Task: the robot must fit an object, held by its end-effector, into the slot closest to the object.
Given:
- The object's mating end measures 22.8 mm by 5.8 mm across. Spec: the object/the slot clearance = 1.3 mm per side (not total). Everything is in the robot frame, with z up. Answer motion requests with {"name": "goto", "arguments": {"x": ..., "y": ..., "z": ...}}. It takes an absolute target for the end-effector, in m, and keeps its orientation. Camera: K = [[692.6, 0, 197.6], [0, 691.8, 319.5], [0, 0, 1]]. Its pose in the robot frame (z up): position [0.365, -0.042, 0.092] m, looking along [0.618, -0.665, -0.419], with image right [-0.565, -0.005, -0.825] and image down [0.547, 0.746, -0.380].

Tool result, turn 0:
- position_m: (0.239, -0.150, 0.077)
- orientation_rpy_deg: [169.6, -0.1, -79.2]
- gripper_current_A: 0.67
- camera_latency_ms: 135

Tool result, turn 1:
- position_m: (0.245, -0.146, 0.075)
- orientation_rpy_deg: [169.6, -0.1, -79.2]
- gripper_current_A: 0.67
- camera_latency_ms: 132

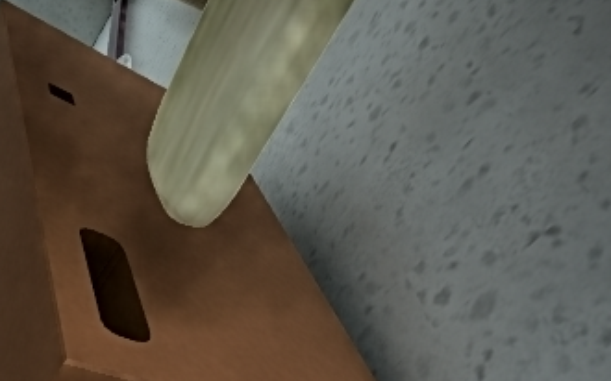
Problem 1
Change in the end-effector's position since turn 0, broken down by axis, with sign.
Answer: (0.006, 0.004, -0.002)
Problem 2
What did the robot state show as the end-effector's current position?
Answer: (0.245, -0.146, 0.075)
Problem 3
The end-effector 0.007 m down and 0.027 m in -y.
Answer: {"name": "goto", "arguments": {"x": 0.245, "y": -0.173, "z": 0.068}}
